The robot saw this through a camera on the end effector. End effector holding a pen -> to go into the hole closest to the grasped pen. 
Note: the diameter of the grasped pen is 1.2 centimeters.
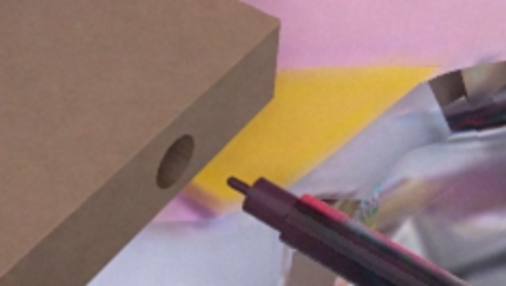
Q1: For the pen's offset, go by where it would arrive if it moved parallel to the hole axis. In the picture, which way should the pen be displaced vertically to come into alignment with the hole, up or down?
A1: Down

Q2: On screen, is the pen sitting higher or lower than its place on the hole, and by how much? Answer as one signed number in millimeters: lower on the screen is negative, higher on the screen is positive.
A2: +2.3 mm

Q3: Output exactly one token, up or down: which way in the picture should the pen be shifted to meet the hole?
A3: down

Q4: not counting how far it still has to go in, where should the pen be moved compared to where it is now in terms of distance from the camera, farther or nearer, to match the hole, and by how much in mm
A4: nearer, 5.8 mm

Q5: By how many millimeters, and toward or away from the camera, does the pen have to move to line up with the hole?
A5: 5.8 mm toward the camera.

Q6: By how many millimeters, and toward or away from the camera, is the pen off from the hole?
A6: 5.8 mm away from the camera.
